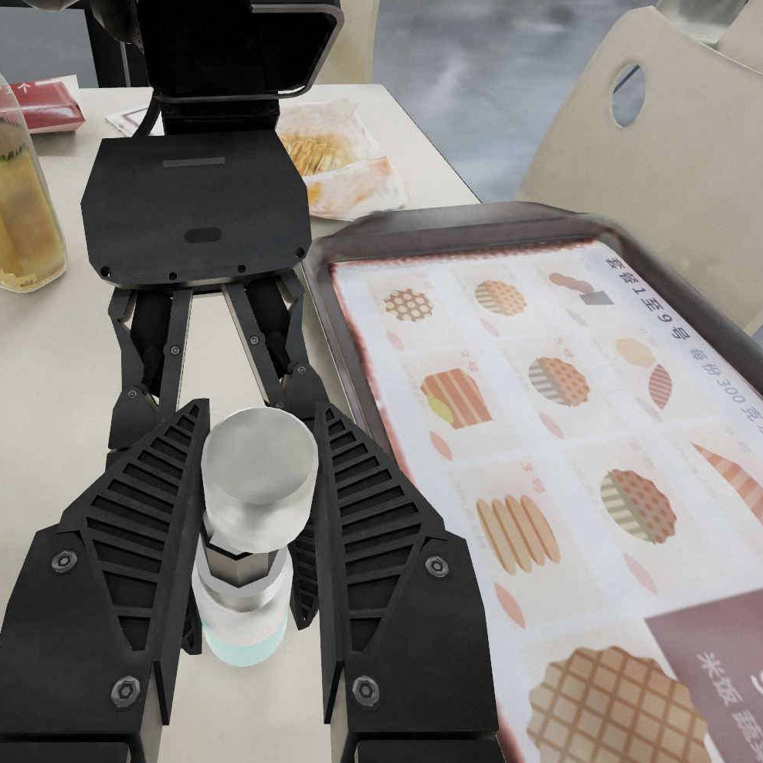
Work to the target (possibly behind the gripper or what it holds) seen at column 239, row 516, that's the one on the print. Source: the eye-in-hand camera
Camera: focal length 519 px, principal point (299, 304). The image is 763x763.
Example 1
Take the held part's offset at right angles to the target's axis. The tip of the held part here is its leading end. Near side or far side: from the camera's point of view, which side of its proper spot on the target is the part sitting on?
Far side

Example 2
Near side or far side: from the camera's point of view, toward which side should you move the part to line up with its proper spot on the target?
Near side

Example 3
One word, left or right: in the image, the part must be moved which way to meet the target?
left

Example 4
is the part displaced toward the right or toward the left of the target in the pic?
toward the right

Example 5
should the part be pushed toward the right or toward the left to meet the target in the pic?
toward the left
